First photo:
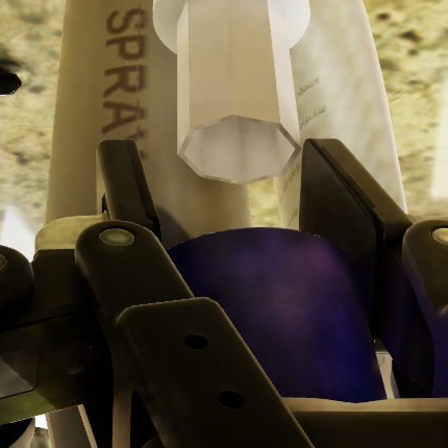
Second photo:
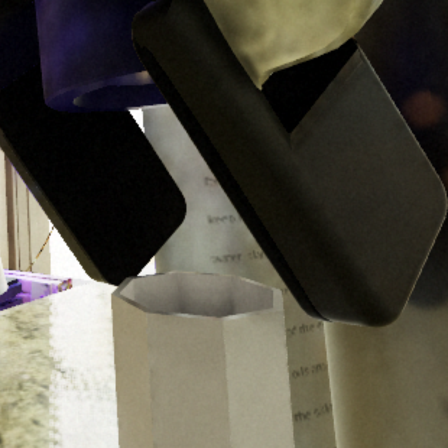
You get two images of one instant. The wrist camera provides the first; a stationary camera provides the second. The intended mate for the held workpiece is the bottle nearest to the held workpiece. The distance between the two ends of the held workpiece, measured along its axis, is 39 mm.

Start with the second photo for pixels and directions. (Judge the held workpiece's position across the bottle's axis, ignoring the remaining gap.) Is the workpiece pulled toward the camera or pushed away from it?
pulled
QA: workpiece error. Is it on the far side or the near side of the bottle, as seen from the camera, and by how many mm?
Near side, 3.2 mm
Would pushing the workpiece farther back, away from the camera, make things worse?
No
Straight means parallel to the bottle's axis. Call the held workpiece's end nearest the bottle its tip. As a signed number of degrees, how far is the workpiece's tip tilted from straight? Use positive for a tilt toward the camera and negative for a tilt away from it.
+4°
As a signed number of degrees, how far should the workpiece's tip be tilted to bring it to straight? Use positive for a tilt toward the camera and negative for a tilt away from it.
-4°
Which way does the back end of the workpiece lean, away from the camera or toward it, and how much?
Away from the camera, 4 degrees.
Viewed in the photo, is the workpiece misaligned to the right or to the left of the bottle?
Left
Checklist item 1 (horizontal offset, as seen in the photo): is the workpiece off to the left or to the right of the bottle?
Left
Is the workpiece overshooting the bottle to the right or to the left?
left
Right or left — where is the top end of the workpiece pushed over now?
It is pushed over to the left.
